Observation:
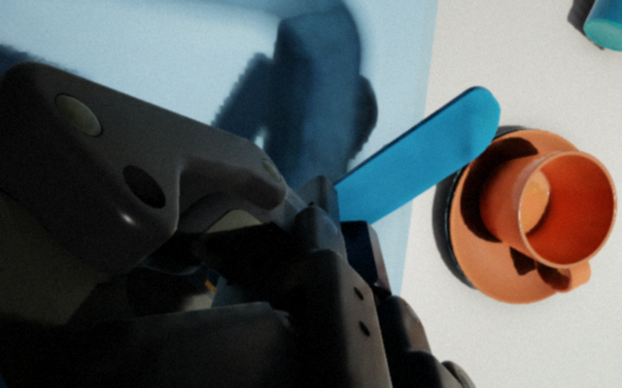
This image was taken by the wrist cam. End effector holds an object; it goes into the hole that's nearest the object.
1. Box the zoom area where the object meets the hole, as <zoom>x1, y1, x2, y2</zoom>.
<zoom>180, 240, 280, 340</zoom>
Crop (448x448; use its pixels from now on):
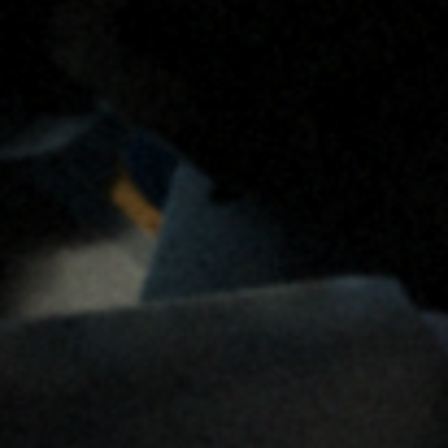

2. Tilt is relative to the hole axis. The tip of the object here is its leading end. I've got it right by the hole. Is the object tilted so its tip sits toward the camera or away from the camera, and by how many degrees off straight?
Tip away from the camera, 4°

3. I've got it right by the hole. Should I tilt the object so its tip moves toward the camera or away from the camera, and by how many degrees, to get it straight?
Tip toward the camera, 4°

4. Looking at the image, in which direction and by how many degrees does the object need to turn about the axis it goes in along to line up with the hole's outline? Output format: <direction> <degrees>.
clockwise 7

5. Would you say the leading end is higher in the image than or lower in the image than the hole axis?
higher

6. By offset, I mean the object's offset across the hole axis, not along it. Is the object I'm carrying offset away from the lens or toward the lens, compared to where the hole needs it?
It's offset toward the lens.

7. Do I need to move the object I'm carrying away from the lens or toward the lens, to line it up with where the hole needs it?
I need to move it away from the lens.

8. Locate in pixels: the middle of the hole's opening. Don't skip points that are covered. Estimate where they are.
(206, 251)

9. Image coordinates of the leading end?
(172, 210)

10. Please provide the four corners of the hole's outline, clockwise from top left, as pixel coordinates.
(126, 163), (297, 301), (285, 339), (111, 199)

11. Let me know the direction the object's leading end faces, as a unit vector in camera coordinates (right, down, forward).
[-0.74, 0.51, 0.44]

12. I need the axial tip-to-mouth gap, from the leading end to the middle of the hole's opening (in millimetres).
2

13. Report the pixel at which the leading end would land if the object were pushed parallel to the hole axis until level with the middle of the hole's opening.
(157, 222)

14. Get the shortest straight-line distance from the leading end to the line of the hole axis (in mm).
5
